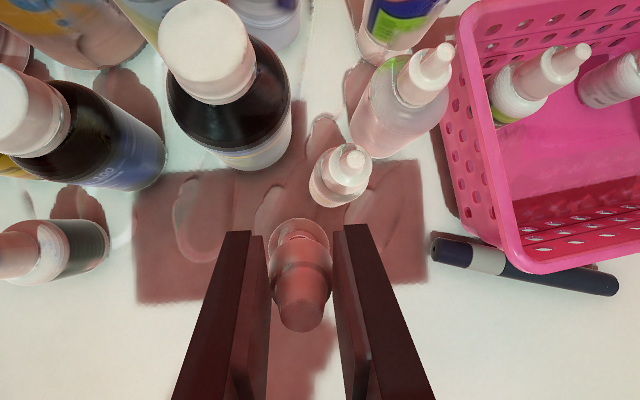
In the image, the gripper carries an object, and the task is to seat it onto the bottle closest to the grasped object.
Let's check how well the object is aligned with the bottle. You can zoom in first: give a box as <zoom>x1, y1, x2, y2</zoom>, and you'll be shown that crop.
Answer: <zoom>230, 190, 380, 340</zoom>
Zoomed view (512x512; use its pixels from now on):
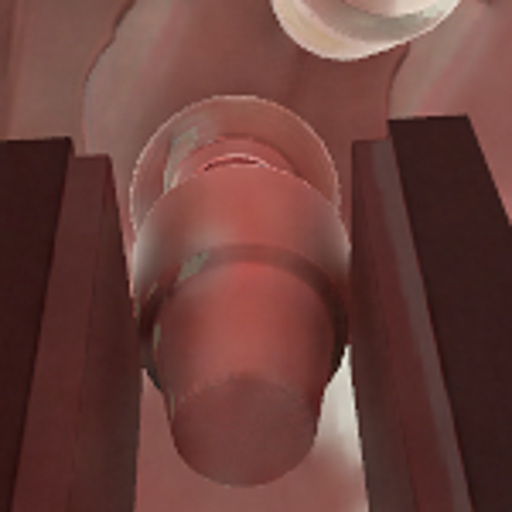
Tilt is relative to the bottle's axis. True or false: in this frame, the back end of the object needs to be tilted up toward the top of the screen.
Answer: True
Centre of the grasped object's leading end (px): [242, 260]
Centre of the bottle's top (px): [236, 215]
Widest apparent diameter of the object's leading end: 217 px
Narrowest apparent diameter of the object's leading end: 191 px
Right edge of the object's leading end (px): [350, 259]
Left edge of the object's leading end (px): [132, 261]
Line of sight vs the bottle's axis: 6 degrees
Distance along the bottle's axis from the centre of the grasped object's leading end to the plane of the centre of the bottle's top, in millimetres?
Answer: Hard to tell when looking along the axis: probably 24 to 39 mm. A look from the side would help.
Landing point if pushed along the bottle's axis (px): [238, 218]
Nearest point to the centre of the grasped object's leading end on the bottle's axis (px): [238, 257]
